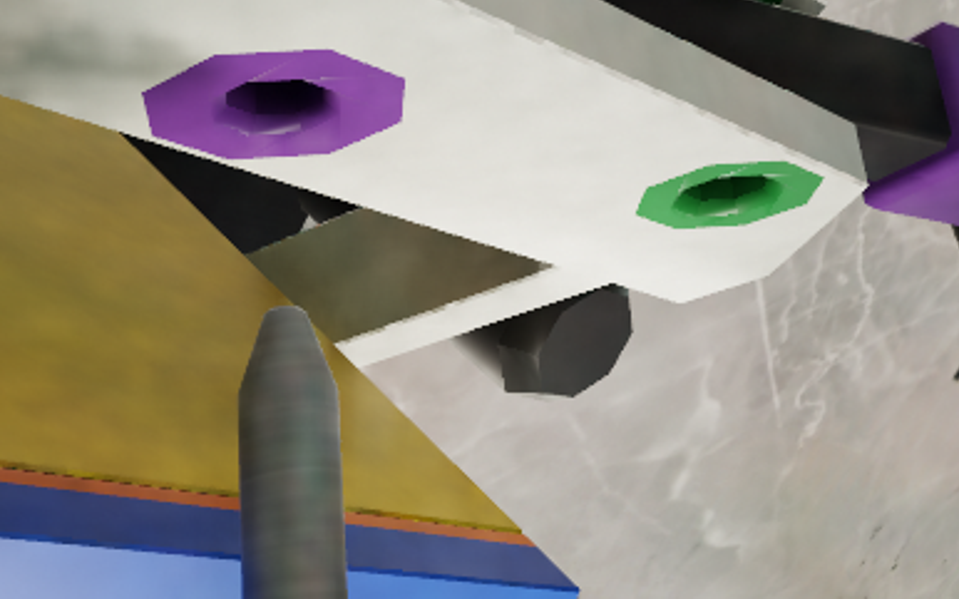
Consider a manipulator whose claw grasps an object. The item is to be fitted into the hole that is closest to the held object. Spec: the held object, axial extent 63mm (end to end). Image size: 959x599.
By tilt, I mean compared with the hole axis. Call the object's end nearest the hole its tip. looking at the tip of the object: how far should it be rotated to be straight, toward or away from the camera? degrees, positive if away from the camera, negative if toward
+4°

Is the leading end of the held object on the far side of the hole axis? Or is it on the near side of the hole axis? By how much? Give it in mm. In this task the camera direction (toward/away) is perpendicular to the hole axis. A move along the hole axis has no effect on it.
near side, 3.2 mm

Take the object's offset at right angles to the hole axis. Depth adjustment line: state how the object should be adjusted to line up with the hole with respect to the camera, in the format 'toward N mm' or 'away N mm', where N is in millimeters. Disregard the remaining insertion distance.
away 3.2 mm

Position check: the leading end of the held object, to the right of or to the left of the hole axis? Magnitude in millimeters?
0.0 mm
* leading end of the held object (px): [285, 309]
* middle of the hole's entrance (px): [275, 107]
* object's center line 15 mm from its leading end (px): [293, 568]
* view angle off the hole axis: 66°
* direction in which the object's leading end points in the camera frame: [-0.06, -0.91, 0.40]
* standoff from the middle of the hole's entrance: 14.8 mm
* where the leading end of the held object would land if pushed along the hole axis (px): [274, 87]
